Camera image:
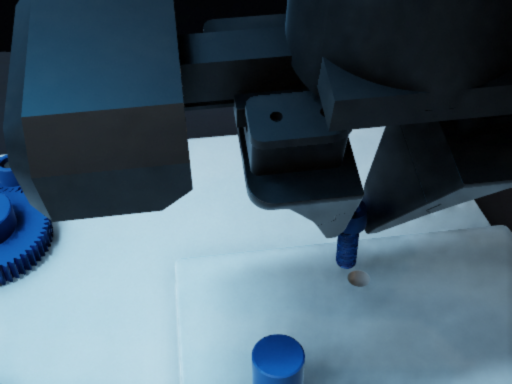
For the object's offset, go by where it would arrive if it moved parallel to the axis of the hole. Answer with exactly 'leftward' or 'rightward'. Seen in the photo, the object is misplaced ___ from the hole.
leftward

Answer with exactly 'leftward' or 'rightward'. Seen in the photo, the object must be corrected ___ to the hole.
rightward

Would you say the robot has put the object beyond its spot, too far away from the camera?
No

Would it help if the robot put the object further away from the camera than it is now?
Yes
